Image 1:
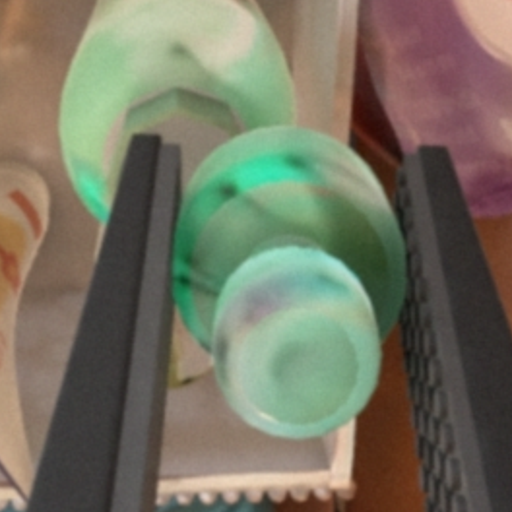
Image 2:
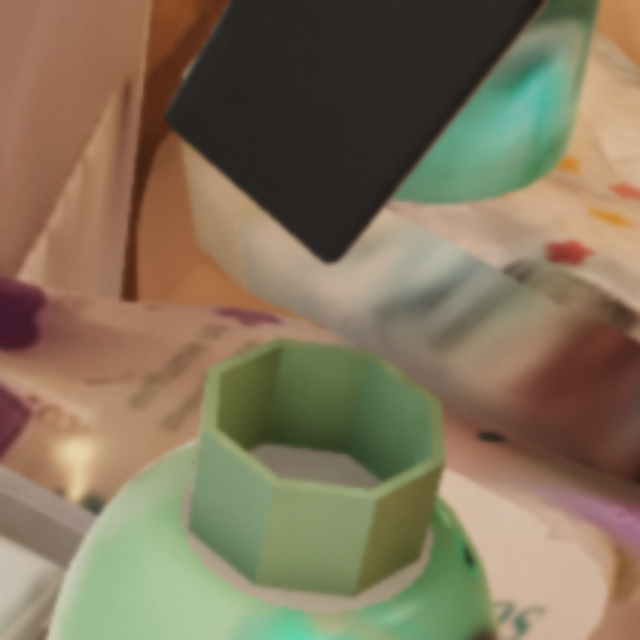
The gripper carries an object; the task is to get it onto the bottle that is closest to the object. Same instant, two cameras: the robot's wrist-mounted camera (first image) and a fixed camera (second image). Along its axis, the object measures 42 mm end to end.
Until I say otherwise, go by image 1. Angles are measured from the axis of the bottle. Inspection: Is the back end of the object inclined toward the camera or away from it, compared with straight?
The back end is inclined 4° toward the camera.

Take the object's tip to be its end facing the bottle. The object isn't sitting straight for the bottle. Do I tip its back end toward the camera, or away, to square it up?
Away

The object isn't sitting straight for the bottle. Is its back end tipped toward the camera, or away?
Toward

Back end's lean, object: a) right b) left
b

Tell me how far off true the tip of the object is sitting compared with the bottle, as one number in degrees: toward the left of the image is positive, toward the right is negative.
-4°

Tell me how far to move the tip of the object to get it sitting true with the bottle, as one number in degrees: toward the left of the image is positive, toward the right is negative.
4°

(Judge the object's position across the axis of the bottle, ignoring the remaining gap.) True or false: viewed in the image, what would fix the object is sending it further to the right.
False

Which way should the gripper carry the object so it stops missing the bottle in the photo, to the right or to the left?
It should carry it to the left.
